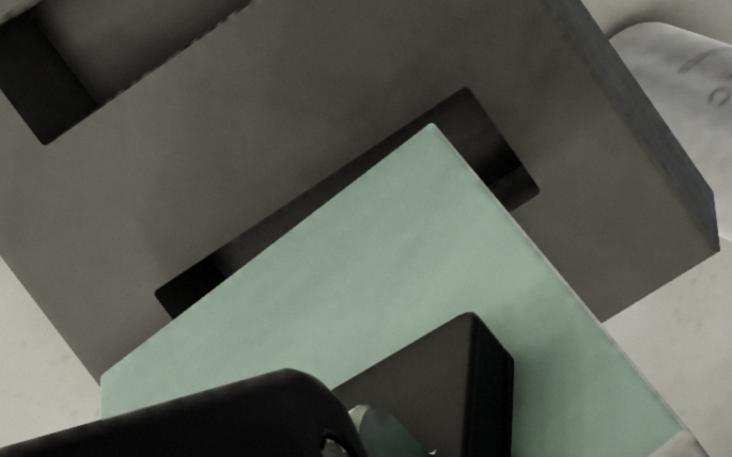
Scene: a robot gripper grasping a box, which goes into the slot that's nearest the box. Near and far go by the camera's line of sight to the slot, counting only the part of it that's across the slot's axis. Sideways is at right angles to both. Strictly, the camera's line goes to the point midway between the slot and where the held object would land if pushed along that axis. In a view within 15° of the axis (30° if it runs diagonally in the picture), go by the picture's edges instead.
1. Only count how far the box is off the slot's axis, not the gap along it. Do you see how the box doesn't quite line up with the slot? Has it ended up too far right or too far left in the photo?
It's ended up too far left.
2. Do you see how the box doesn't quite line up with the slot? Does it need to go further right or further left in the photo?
It needs to go further right.
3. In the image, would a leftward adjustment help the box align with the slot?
No
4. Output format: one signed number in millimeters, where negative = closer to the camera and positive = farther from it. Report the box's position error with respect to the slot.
2.6
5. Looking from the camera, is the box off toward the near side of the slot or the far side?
Far side
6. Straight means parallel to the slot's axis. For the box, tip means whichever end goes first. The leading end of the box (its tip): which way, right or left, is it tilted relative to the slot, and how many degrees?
Left, 14.9°
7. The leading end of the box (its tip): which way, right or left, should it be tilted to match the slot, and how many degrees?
Right, 14.9°
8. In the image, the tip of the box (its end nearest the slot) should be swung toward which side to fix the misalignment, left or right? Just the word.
right
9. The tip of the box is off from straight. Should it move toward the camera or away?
toward
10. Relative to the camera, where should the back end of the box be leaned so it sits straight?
Away from the camera
